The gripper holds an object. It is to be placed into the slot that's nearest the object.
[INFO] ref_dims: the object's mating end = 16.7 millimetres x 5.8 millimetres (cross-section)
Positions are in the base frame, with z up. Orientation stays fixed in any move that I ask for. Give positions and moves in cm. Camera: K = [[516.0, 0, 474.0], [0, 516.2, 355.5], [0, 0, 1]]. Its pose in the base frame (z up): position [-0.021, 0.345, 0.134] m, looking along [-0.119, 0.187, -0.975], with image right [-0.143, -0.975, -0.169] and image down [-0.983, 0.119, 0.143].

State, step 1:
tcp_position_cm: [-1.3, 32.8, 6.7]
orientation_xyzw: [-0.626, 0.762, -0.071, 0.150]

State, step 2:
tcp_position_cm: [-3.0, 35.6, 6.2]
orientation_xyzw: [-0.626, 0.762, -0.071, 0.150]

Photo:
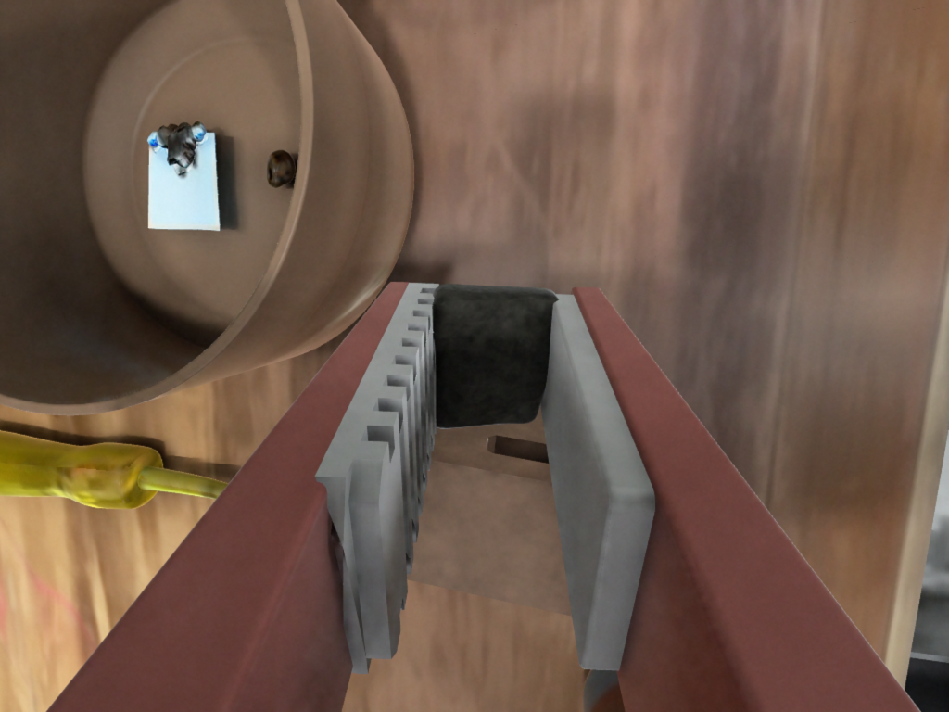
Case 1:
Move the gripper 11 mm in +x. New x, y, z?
[-1.9, 35.6, 6.2]
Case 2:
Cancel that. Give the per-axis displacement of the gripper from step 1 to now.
[-1.7, 2.8, -0.5]
